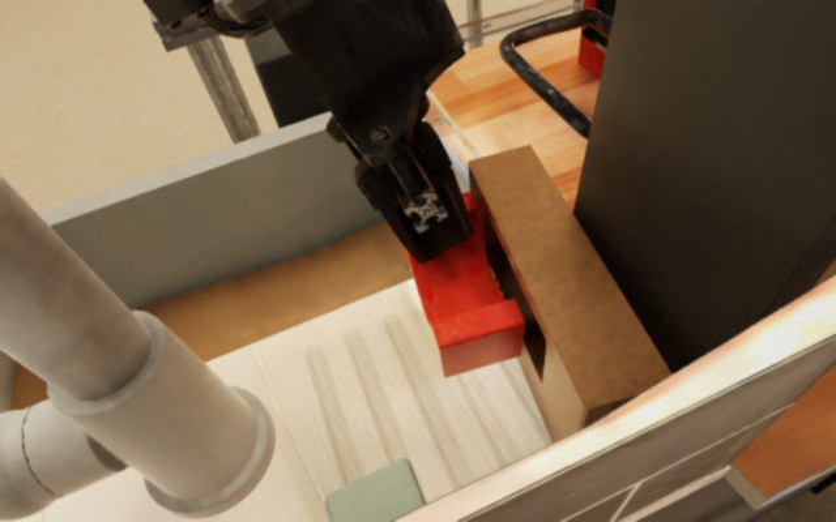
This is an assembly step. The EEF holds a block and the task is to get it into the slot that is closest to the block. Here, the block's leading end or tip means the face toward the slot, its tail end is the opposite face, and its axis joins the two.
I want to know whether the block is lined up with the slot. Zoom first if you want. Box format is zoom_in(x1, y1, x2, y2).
zoom_in(290, 90, 620, 420)
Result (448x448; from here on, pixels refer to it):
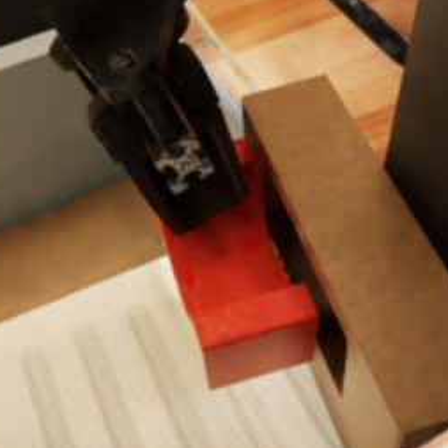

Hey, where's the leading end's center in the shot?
(278, 245)

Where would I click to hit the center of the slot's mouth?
(300, 273)

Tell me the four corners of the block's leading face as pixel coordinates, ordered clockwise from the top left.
(243, 135), (320, 315), (314, 362), (246, 193)

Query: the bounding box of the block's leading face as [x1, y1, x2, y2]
[243, 135, 320, 362]

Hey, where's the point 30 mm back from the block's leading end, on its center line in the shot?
(176, 274)

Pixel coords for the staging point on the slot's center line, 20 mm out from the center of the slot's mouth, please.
(227, 293)

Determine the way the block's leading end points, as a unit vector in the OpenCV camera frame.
[0.96, -0.27, 0.05]

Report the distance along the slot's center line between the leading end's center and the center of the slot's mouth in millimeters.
1 mm

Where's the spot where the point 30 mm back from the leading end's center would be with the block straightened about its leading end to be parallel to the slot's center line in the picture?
(175, 274)

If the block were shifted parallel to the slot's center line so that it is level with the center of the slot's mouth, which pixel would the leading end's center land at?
(282, 244)

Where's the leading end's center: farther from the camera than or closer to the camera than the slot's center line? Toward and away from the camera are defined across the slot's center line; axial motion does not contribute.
farther

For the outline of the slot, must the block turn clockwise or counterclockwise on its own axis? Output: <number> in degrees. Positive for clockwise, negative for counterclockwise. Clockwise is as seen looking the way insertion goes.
-6

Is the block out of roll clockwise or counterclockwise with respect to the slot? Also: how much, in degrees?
clockwise, 6 degrees

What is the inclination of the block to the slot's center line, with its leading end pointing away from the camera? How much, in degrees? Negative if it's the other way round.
0

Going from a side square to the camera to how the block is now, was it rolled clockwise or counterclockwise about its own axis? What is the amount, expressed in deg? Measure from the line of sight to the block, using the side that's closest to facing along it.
counterclockwise, 30 degrees
